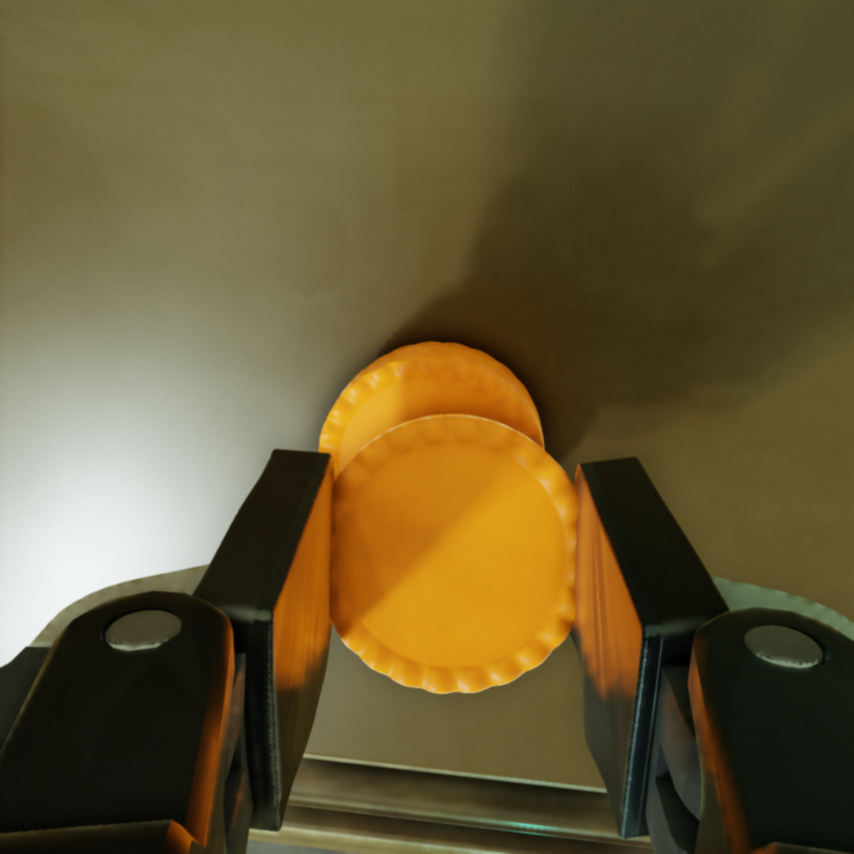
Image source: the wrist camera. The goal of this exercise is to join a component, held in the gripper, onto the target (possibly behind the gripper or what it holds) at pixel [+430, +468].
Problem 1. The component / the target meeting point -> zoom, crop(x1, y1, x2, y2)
crop(130, 250, 640, 760)
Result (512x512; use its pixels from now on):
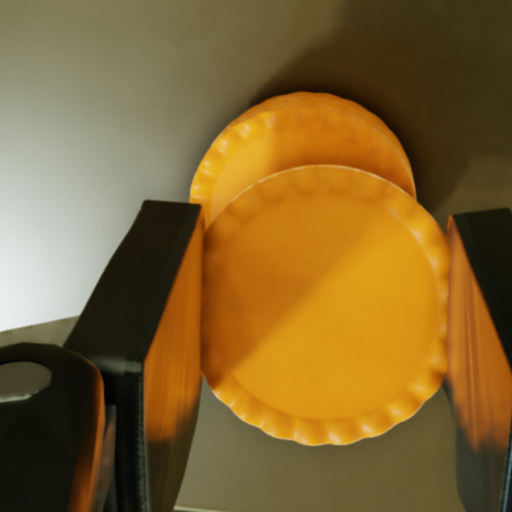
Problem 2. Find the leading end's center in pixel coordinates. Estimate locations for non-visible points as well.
(323, 296)
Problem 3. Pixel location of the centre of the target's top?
(301, 219)
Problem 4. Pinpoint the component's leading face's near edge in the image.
(346, 166)
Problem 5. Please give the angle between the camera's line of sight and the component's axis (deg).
12°
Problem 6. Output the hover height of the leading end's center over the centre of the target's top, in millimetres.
17.5 mm
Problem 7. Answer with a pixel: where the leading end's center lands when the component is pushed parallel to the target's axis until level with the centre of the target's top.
(330, 241)
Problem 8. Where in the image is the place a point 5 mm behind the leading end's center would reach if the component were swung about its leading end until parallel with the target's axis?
(320, 315)
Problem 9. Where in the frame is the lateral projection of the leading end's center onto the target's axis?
(289, 271)
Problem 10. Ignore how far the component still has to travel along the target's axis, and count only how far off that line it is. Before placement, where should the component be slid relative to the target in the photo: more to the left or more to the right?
It should be slid more to the left.
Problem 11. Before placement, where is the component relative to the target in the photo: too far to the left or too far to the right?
It's too far to the right.
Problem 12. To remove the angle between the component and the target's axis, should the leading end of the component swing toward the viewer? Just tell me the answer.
yes
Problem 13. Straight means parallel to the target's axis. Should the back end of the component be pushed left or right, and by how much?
Left, 2°
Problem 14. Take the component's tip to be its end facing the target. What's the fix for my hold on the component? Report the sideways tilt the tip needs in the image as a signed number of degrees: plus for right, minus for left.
2°
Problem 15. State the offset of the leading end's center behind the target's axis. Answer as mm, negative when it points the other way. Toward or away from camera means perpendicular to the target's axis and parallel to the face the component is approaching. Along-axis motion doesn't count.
2.4
